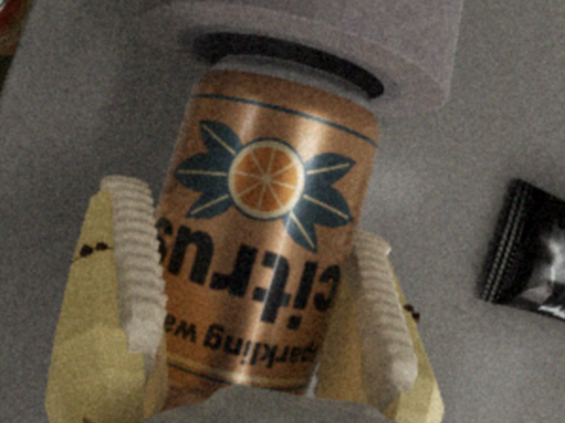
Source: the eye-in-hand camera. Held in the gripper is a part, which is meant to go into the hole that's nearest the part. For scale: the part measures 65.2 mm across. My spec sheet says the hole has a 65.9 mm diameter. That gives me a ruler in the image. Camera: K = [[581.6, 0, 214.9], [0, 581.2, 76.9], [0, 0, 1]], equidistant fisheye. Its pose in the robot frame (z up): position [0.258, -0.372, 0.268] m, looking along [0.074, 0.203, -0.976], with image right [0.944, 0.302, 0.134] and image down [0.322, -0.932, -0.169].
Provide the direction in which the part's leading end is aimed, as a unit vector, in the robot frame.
[-0.03, 1.00, 0.01]

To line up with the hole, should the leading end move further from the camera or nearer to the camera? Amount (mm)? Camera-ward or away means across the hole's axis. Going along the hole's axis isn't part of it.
Can't tell exactly from this view: probably between 9.0 mm nearer and 2.0 mm further. I'd look again from closer, or from another side.

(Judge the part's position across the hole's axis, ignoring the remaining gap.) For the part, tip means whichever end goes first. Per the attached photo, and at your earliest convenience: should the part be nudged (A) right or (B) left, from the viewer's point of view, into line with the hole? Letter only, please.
B

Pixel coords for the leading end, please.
(294, 81)

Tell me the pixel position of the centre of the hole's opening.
(287, 70)

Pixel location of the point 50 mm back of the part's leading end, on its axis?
(255, 224)

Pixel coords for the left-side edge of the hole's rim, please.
(193, 46)

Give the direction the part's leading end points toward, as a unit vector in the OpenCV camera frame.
[0.27, -0.94, 0.19]

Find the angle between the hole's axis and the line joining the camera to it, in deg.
76°

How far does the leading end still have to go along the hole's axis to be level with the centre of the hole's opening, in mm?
2.1 mm

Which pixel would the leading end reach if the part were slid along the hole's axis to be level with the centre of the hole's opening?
(296, 75)
